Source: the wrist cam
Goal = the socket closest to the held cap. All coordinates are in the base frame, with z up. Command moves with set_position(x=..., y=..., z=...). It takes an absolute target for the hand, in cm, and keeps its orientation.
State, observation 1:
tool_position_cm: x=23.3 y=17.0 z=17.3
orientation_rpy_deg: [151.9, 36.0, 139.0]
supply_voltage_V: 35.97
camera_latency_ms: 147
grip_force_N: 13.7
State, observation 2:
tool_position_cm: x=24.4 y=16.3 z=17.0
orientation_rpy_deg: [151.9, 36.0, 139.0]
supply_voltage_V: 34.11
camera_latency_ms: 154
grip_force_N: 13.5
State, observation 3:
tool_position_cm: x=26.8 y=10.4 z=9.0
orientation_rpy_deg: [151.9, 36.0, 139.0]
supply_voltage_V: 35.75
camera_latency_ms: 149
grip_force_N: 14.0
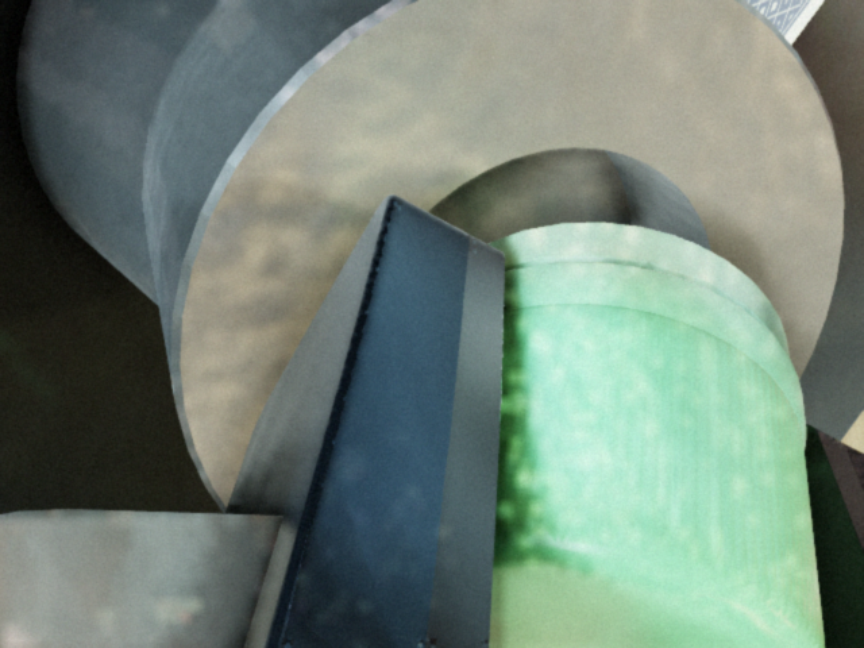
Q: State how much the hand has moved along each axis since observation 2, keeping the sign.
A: x=2.4 y=-5.9 z=-8.0
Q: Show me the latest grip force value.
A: 14.0 N
